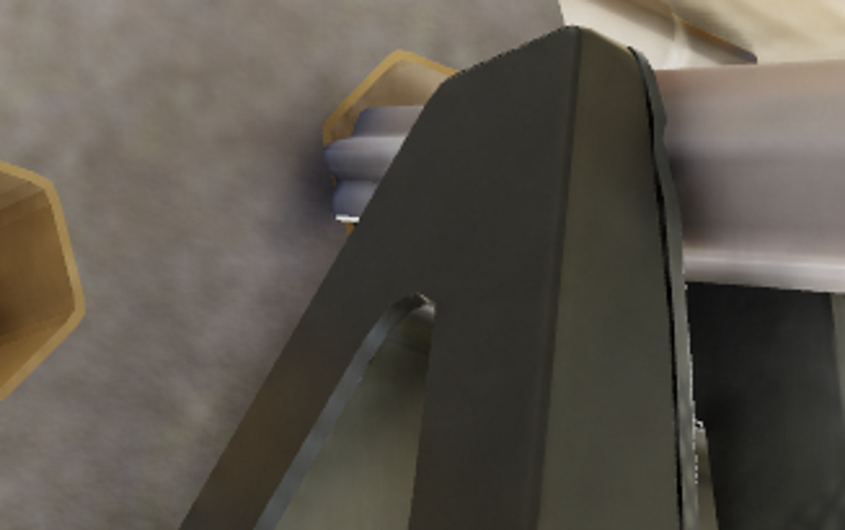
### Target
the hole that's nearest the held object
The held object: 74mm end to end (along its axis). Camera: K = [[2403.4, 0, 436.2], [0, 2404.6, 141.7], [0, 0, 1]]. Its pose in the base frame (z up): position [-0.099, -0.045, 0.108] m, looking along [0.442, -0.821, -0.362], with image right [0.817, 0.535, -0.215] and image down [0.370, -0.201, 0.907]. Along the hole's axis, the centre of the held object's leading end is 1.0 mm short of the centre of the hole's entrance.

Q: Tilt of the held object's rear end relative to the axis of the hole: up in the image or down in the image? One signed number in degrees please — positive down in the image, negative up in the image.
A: +9
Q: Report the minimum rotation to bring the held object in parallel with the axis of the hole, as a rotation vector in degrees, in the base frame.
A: [-12, 0, 0]
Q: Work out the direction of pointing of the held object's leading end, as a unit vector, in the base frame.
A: [0.00, -0.98, -0.21]
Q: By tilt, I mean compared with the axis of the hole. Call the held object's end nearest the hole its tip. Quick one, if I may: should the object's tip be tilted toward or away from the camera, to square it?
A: Toward
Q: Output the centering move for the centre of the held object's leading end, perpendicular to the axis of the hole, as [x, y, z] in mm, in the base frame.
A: [4.3, 0.0, -2.3]
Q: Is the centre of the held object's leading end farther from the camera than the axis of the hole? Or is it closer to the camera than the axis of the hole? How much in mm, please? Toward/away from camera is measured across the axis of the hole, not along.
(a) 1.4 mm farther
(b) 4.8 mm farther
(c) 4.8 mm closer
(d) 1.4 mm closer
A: c
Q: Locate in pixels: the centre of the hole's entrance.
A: (428, 167)
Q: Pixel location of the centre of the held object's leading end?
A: (373, 172)
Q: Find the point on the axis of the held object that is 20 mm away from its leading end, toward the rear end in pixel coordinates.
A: (537, 174)
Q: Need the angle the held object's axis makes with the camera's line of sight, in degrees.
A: 27
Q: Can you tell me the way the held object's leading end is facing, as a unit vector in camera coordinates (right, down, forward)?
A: [-0.48, 0.01, 0.88]
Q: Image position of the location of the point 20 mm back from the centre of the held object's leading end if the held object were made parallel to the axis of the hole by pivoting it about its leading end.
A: (555, 104)
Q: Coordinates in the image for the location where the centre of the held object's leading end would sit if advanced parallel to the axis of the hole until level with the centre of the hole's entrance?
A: (365, 175)
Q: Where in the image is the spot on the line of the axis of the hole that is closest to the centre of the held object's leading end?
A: (437, 164)
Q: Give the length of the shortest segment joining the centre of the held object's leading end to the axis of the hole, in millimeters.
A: 4.9
